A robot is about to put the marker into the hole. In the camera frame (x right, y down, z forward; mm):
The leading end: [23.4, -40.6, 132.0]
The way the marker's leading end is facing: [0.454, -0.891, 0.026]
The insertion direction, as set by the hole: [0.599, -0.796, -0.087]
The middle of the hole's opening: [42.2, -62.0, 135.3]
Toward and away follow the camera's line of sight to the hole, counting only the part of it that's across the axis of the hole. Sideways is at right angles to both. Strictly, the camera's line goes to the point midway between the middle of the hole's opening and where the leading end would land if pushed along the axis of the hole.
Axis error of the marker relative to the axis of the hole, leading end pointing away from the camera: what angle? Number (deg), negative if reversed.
7
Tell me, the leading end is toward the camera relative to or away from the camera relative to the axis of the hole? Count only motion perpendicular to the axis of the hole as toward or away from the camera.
Toward
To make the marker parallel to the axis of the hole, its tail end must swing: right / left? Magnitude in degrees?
Left, 10 deg
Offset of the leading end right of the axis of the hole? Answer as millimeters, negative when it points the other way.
-2.3
